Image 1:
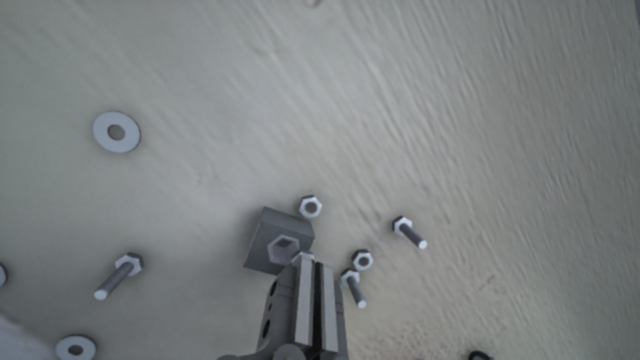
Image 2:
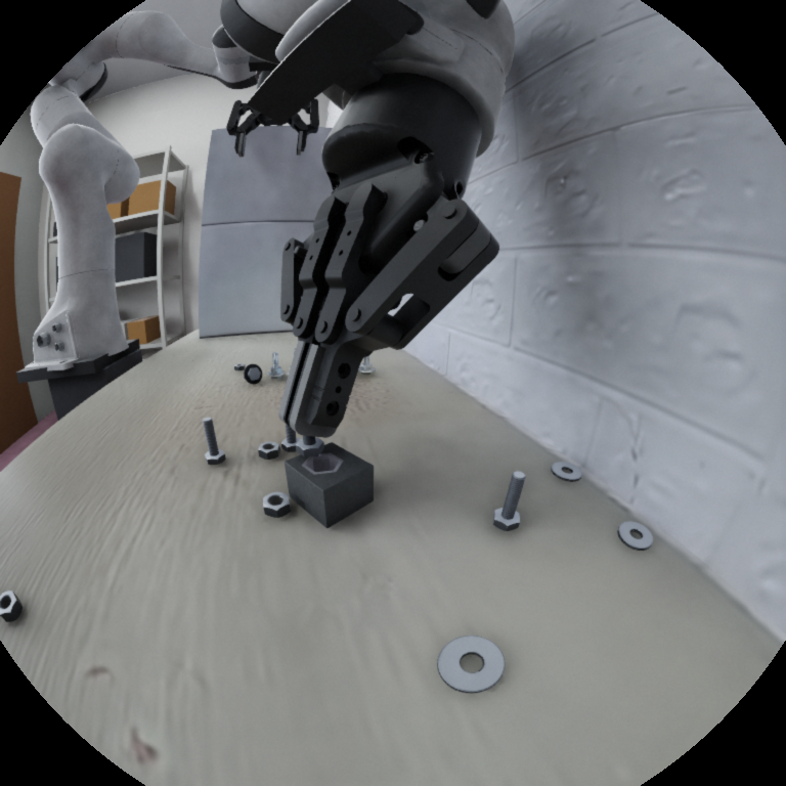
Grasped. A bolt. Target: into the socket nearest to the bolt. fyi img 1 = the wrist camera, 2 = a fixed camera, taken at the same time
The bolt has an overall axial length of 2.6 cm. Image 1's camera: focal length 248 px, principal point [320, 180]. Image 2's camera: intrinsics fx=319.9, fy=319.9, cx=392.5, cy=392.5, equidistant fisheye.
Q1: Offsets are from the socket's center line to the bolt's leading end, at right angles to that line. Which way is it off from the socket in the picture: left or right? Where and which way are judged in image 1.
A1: Right
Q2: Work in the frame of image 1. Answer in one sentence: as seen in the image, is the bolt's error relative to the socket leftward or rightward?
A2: Its error is rightward.
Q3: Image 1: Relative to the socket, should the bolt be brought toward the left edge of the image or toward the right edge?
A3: It should be brought toward the left edge.
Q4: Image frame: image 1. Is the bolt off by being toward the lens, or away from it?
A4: Away from the lens, 6 mm.
